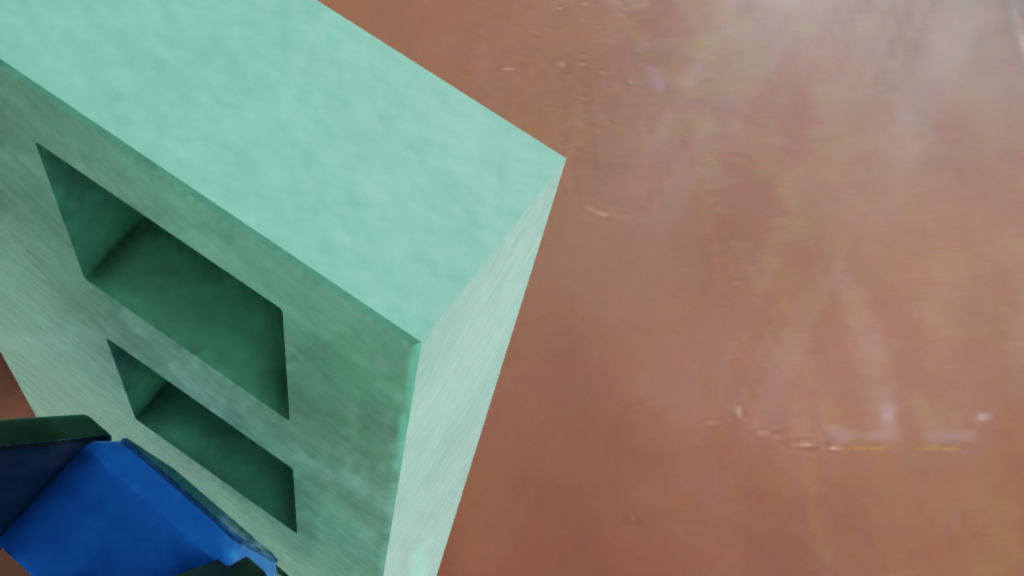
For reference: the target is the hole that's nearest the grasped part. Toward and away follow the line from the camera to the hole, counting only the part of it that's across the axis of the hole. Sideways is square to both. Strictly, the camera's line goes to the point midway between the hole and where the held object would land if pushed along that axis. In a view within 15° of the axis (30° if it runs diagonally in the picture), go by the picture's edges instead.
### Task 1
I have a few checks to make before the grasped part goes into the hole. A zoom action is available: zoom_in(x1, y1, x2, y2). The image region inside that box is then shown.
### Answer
zoom_in(20, 176, 420, 576)
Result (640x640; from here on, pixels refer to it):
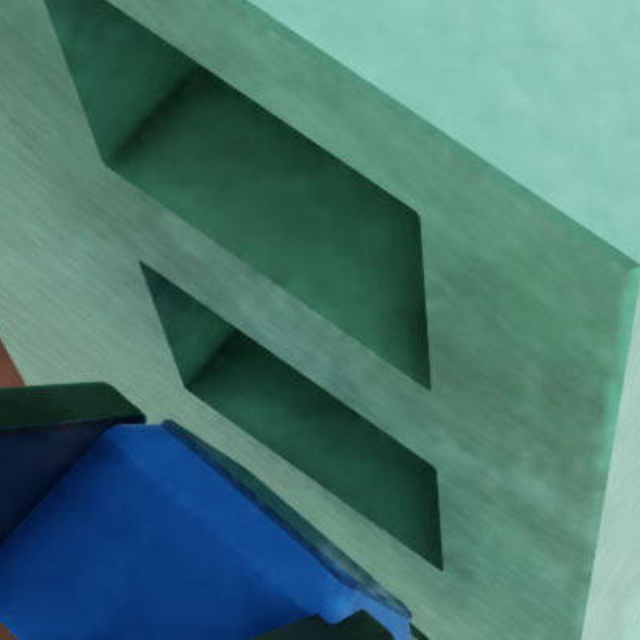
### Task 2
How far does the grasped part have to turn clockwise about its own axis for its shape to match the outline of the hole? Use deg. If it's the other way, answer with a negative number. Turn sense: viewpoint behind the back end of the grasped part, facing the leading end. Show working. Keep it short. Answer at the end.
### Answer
Across its leading end, its midline runs from (200, 437) to (392, 602)
Matched to the hole, that would run from (196, 434) to (395, 604)
So it's rolled about 6° counterclockwise
Answer: +6
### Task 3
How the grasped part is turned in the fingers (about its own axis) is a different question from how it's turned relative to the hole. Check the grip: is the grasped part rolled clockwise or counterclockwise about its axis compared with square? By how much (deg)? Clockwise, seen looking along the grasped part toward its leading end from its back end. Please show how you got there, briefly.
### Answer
Across its leading end, its midline runs from (200, 437) to (392, 602)
Square in the fingers, that would run from (196, 434) to (395, 604)
So it's rolled about 6° counterclockwise
Answer: counterclockwise, 6 degrees
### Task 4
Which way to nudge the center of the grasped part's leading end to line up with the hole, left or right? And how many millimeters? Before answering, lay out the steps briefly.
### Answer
Leading end at (294, 518), hole at (299, 425)
Gap along the axis ≈ 8.5 mm
Pushed straight in, it lands at (347, 454)
Its miss has a component of 55.7 px right
Scale that way ≈ 9.6 px/mm
Offset = 55.7 / 9.6 = 5.8 mm
Answer: left, 5.8 mm
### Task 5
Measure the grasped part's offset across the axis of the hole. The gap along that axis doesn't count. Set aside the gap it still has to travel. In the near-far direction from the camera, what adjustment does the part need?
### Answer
Move it farther from the camera.
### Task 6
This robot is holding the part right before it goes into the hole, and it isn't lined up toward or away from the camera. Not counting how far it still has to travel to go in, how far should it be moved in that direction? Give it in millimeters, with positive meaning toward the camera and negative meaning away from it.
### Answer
-3.4 mm
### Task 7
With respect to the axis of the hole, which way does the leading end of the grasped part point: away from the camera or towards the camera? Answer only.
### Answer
towards
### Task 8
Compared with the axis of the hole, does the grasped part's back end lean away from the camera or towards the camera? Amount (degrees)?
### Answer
away, 13 degrees
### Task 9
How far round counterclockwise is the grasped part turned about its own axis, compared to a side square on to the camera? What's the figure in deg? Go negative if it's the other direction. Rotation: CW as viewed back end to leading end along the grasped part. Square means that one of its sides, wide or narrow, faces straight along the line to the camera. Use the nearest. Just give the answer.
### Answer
+21
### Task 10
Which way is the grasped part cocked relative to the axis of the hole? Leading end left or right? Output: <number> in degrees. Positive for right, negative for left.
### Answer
+1
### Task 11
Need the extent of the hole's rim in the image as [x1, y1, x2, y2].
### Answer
[137, 257, 443, 572]
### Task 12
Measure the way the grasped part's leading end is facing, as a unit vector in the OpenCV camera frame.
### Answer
[0.63, -0.75, 0.21]
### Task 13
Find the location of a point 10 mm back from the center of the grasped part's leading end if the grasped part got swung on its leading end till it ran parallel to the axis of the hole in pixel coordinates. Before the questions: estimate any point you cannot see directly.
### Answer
(229, 597)
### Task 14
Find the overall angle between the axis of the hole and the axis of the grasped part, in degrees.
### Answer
13 degrees
